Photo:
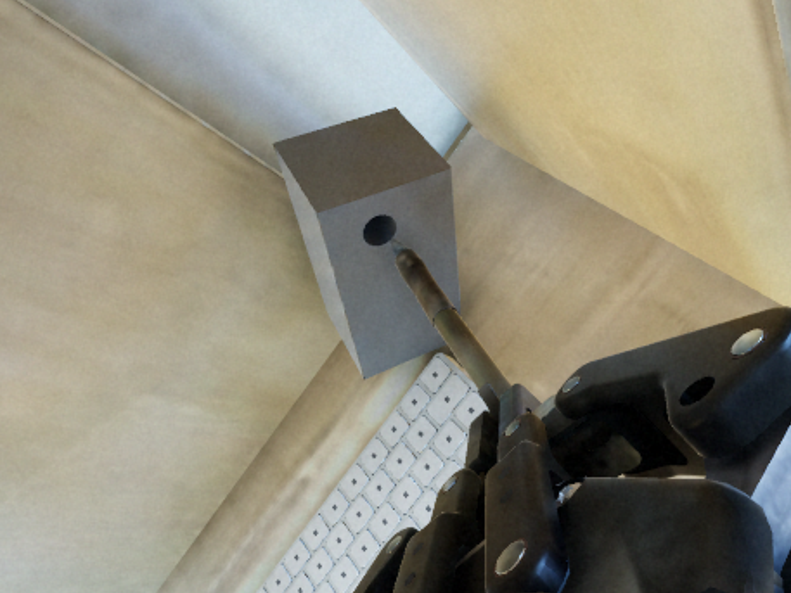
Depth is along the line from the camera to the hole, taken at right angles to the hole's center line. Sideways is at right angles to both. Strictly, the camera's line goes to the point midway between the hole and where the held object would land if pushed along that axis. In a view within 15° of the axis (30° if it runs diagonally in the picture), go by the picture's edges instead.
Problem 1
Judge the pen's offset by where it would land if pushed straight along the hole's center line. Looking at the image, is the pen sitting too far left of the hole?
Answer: No
